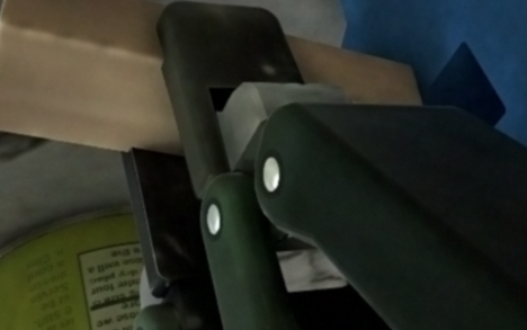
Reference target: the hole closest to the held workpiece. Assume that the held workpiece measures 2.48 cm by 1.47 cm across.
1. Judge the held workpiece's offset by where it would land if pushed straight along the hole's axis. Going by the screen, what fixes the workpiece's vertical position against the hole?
Bring it higher
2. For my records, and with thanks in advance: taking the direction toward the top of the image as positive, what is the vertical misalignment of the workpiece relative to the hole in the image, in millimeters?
-1 mm
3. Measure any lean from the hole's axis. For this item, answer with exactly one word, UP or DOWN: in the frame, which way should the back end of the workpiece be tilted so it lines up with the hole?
DOWN
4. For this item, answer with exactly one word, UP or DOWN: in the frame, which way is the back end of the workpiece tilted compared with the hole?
UP
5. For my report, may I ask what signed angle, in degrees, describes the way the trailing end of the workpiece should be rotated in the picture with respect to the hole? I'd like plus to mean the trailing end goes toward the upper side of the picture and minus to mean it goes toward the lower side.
-11.8°
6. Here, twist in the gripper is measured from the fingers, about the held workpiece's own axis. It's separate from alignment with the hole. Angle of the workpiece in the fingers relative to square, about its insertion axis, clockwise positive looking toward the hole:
-1.6°
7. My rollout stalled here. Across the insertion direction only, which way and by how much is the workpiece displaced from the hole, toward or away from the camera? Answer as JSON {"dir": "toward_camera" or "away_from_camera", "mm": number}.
{"dir": "away_from_camera", "mm": 15}
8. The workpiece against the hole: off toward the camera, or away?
away
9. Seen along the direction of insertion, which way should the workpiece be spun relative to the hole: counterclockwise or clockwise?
It should be spun clockwise.
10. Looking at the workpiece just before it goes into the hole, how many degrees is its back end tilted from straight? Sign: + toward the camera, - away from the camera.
-8.5°
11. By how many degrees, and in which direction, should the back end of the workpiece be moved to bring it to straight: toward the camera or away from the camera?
8.5°, toward the camera
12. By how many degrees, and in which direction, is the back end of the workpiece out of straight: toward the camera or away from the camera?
8.5°, away from the camera
